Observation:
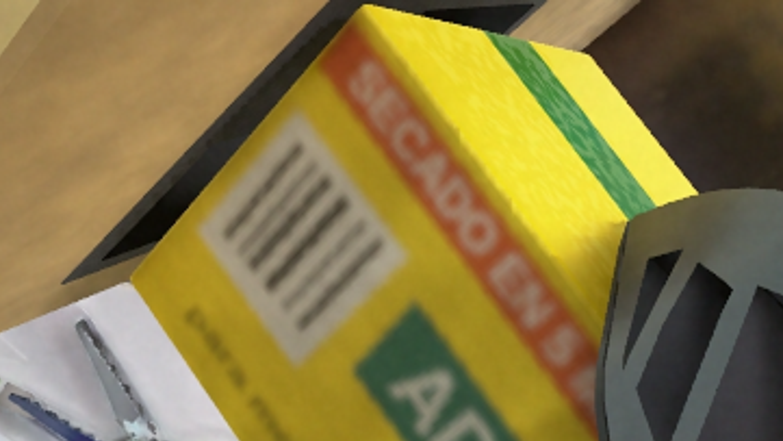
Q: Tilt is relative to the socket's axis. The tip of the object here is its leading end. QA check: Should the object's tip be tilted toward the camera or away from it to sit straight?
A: The tip should be tilted 11° toward the camera.

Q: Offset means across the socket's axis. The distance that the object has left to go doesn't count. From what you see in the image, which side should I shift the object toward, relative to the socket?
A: The left

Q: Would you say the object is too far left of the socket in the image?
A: No

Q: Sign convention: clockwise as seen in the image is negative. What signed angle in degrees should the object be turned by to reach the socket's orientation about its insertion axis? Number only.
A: 2

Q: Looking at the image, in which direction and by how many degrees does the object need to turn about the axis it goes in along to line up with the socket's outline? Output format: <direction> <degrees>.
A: counterclockwise 2

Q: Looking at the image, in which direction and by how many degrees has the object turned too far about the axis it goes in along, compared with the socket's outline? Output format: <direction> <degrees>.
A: clockwise 2

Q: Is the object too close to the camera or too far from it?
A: Too close

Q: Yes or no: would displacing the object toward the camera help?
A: No
